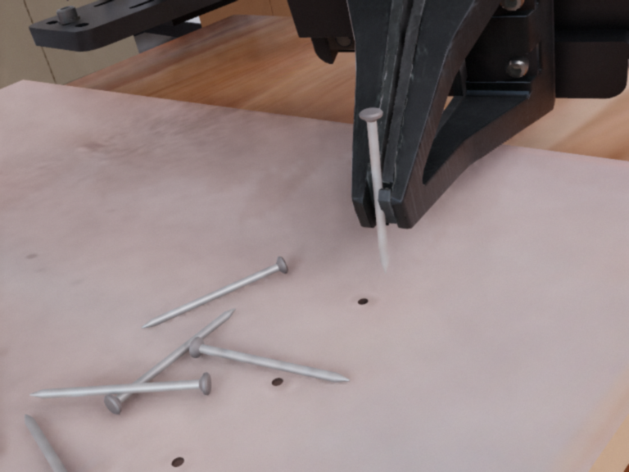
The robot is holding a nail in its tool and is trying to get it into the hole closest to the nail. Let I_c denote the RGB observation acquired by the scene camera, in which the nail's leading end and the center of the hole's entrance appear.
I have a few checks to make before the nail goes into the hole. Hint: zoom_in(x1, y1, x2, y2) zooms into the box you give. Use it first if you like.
zoom_in(280, 160, 480, 360)
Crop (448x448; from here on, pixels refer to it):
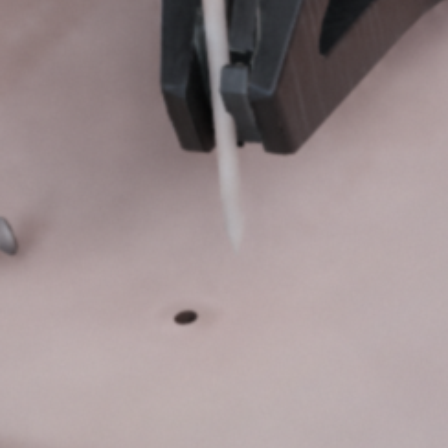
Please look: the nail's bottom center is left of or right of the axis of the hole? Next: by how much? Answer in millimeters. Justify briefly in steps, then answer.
Bottom at (236, 253), hole at (185, 317)
Gap along the axis ≈ 7.1 mm
Pushed straight in, it lands at (247, 311)
Its miss has a component of 62.0 px right
Scale that way ≈ 9.79 px/mm
Offset = 62.0 / 9.79 = 6.3 mm
Final answer: 6.3 mm right
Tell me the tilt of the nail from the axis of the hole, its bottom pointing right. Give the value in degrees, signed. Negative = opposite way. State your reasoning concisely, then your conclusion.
Bottom at (236, 253)
20 mm back along its center line: (220, 75)
If it were straight, that would be at (202, 78)
The difference has a component of 17.6 px right
At about 10.64 px/mm, that's 17.6 / 10.64 = 1.7 mm
Its top leans asin(1.7 / 20) = 5° that way, so its bottom points left
Final answer: -5
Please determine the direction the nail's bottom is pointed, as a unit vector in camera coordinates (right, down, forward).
[0.12, 0.86, 0.49]
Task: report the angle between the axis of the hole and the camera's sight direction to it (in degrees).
56
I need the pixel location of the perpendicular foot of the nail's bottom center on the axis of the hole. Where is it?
(173, 260)
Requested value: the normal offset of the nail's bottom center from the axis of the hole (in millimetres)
6.4
